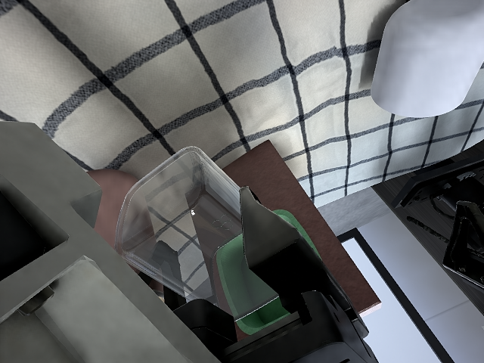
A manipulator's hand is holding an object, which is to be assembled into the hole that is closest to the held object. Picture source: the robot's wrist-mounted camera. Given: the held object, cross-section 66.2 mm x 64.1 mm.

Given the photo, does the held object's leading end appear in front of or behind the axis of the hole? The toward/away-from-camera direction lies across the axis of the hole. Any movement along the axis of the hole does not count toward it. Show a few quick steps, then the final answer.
Leading end at (248, 265), hole at (266, 266)
Gap along the axis ≈ 9.6 mm
Pushed straight in, it lands at (253, 267)
Its miss has a component of 11.2 px away from the viewer
Scale that way ≈ 1.25 px/mm
Offset = 11.2 / 1.25 = 9.0 mm
So: behind

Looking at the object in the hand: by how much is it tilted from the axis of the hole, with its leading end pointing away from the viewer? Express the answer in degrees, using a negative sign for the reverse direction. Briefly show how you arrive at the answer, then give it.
If it were straight, the object would be seen about 26° from end-on
It's seen about 40° from end-on
Its back end leans 40 - 26 = 14° away from the viewer, so its leading end points toward the viewer
So: -14

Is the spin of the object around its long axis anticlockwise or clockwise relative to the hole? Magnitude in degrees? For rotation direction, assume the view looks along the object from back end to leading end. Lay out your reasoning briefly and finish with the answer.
Across its leading end, its midline runs from (212, 287) to (286, 241)
Matched to the hole, that would run from (212, 287) to (287, 241)
So it's rolled about 1° anticlockwise
So: anticlockwise, 1°

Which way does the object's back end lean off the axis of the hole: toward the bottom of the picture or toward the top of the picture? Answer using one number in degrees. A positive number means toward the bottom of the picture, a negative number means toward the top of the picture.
-8

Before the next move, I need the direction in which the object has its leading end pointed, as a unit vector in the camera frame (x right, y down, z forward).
[0.54, 0.61, 0.59]

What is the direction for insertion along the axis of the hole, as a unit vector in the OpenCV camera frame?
[0.43, 0.45, 0.78]

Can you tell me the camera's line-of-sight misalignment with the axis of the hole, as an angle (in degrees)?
23°

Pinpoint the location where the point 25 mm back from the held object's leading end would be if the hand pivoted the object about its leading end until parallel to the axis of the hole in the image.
(232, 258)
